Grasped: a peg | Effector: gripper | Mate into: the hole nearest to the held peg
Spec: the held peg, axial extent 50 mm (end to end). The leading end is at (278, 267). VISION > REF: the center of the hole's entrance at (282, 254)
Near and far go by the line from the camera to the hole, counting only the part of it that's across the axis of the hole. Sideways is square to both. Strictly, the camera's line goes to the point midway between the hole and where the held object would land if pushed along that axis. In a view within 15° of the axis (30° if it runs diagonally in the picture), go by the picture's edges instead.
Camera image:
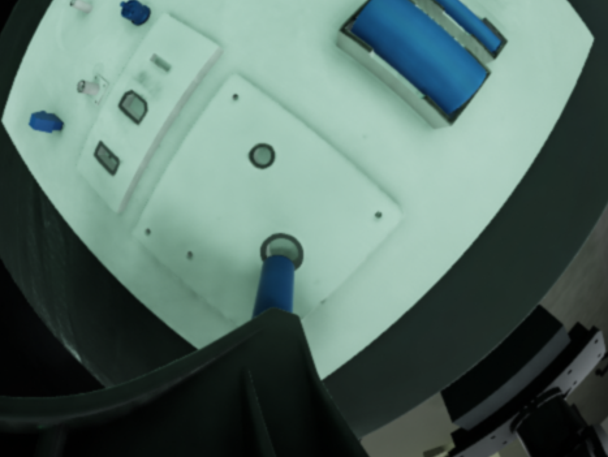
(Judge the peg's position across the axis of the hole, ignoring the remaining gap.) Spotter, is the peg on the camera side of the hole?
No
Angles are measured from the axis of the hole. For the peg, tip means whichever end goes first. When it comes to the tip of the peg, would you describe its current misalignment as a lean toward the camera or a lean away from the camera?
Toward
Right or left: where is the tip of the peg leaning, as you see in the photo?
left
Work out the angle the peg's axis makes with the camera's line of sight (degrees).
38 degrees
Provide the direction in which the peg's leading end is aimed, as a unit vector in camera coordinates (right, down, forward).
[0.02, -0.46, 0.89]
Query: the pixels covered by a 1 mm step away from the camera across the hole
1.8
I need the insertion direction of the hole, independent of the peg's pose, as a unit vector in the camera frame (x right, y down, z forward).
[0.10, -0.22, 0.97]
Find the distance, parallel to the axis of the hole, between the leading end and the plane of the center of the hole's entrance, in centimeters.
0.8 cm
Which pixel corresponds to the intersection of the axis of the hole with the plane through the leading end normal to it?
(279, 259)
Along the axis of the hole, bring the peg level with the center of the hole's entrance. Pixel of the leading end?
(280, 261)
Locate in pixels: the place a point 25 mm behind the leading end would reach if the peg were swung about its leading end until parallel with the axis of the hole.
(268, 292)
